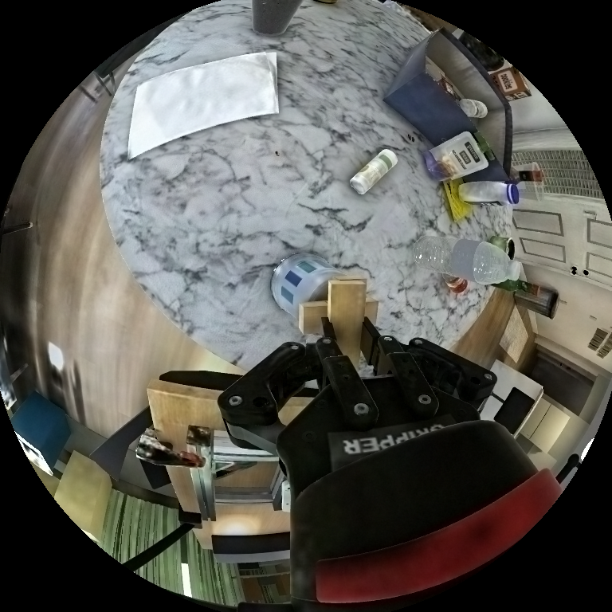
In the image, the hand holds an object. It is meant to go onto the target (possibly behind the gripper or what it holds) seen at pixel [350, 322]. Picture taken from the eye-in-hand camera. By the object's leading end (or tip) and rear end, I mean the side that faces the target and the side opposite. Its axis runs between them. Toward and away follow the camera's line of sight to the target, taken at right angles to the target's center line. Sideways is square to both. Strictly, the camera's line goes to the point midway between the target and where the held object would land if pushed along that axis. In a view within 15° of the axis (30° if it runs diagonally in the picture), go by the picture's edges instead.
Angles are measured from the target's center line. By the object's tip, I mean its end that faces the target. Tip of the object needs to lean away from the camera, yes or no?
No
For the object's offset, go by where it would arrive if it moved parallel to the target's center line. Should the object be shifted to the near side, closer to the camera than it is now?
No
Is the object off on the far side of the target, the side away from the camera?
No
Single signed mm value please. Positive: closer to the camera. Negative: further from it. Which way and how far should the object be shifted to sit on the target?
-8.5
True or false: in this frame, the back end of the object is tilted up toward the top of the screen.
False
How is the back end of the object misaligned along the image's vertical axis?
Tilted down
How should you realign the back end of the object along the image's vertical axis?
Tilt it up
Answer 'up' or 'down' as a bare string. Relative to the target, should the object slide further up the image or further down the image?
up
